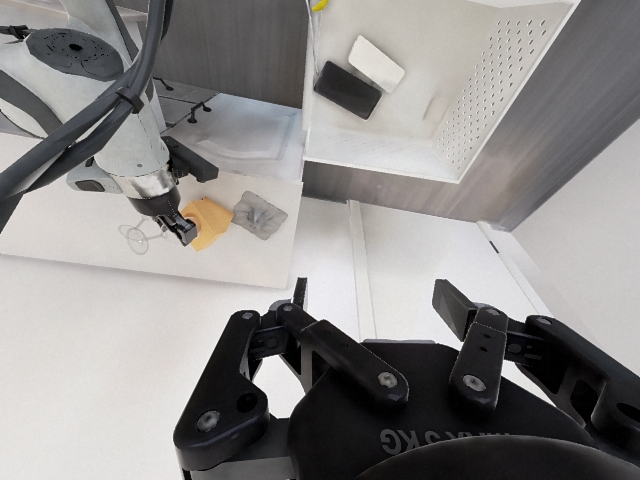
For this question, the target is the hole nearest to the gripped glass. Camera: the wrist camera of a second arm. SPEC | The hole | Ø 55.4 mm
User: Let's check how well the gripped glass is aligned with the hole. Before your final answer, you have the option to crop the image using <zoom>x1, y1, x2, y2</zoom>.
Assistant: <zoom>120, 140, 260, 280</zoom>
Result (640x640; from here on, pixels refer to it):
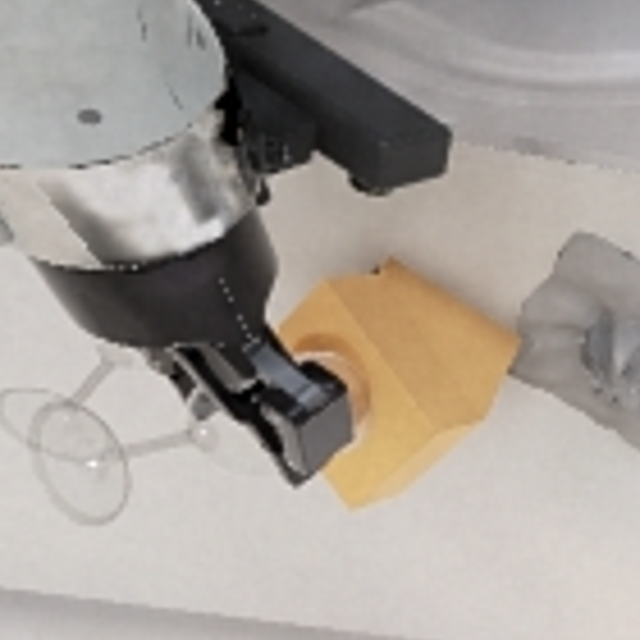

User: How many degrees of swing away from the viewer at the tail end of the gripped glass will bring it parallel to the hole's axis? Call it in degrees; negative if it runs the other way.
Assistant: -1.4

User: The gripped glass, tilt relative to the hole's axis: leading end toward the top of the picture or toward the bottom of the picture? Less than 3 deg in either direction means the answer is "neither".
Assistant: neither

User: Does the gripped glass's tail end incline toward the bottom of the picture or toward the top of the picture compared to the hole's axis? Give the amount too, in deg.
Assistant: 1.0 deg down

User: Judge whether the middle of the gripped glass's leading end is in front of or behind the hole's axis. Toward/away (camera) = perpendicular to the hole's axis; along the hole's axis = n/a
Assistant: in front
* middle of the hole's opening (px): (328, 382)
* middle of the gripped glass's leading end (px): (332, 402)
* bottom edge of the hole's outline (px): (343, 432)
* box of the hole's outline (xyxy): [287, 332, 371, 432]
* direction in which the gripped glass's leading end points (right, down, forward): [0.29, -0.24, 0.93]

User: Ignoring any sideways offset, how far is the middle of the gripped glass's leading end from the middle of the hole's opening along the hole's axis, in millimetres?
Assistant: Unclear at this size: probably 10 to 76 mm. A closer look would help.
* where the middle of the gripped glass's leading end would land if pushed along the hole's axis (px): (358, 396)
